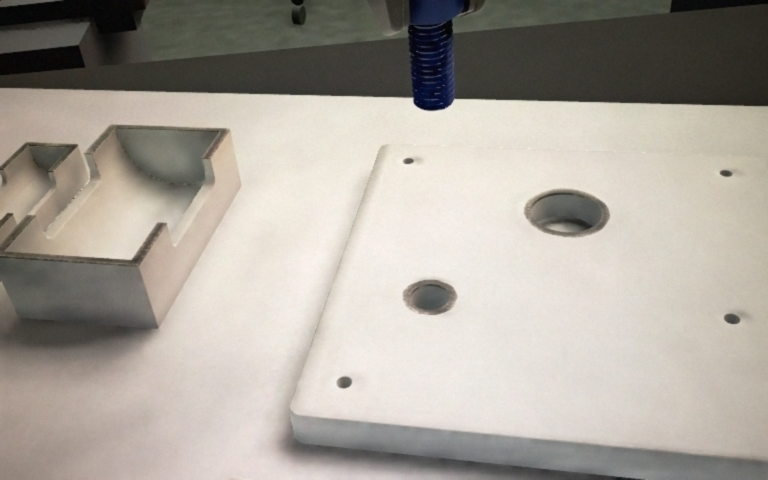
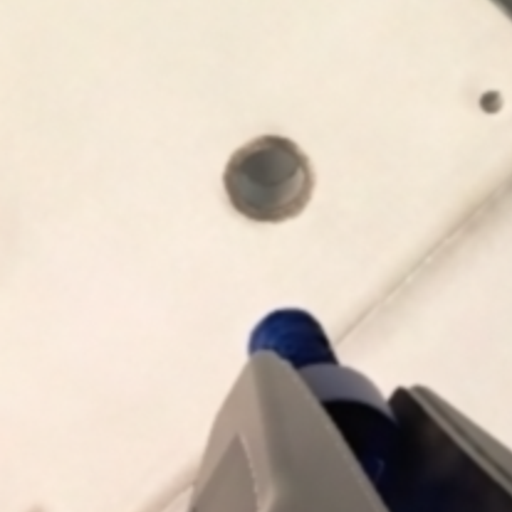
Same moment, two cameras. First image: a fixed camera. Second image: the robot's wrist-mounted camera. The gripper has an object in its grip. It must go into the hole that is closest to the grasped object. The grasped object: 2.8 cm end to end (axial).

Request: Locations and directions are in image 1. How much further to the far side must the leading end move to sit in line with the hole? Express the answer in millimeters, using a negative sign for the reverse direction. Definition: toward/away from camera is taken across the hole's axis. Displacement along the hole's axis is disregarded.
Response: +3.7

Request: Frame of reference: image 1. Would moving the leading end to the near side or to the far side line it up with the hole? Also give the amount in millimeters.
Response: Far side, 3.7 mm

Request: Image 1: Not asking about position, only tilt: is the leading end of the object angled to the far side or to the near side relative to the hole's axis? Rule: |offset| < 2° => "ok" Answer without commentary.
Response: Far side

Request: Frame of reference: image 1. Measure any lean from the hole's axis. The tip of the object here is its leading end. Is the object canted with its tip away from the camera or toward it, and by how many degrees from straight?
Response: Tip away from the camera, 9°
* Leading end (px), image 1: [434, 100]
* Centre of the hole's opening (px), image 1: [429, 296]
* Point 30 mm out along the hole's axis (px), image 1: [424, 191]
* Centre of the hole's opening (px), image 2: [269, 179]
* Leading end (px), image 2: [285, 343]
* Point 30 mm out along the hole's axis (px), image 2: [278, 279]
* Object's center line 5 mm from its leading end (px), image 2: [293, 362]
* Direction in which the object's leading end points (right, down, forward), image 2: [-0.17, -0.12, 0.98]
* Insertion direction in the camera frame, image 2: [-0.07, -0.25, 0.97]
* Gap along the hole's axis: 53.4 mm
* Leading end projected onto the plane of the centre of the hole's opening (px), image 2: [268, 148]
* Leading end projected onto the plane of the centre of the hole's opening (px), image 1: [442, 306]

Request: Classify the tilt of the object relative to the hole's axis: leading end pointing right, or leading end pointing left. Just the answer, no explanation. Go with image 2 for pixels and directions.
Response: Left

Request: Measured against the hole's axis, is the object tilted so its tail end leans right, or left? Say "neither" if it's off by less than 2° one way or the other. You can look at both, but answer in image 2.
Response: Right
